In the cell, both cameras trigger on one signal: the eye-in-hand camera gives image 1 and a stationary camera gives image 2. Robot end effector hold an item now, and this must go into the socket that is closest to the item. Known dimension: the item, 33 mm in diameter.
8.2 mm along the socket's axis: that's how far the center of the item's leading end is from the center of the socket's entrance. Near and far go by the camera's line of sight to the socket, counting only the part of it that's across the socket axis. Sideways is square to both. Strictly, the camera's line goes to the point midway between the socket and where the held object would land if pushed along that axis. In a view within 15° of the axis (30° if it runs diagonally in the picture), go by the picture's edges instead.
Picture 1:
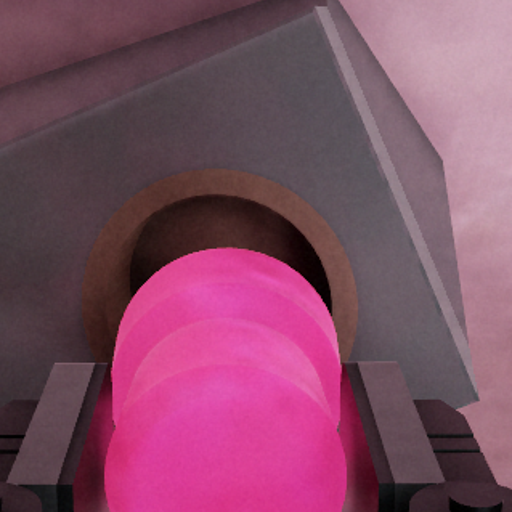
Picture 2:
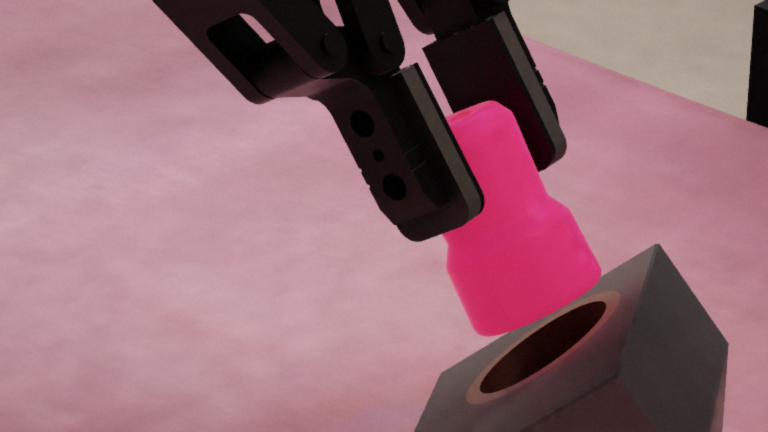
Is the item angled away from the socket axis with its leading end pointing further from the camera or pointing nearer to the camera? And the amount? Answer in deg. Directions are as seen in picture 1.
0°
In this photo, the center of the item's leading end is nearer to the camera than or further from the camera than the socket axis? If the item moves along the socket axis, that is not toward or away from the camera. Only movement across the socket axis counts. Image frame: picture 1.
further
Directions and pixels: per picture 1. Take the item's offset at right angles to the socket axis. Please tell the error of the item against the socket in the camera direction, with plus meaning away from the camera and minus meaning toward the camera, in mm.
+2.7 mm
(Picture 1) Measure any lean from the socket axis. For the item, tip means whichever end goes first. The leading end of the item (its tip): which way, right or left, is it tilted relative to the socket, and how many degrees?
Left, 9°
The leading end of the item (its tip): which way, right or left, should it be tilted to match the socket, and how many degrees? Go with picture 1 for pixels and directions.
Right, 9°
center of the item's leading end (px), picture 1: x=226, y=349
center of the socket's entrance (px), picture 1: x=217, y=307
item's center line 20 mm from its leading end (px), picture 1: x=226, y=401
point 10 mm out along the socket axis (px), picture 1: x=207, y=323
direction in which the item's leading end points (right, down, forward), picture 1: [0.00, -0.24, 0.97]
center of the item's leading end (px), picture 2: x=541, y=307
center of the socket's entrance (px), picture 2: x=542, y=346
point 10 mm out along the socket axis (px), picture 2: x=518, y=312
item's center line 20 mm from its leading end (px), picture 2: x=503, y=231
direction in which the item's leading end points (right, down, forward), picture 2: [0.45, 0.89, 0.11]
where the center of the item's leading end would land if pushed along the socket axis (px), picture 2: x=561, y=335
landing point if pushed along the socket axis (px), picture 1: x=234, y=335
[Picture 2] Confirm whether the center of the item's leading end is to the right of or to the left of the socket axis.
right
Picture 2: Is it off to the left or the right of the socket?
right
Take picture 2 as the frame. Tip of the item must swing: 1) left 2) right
2
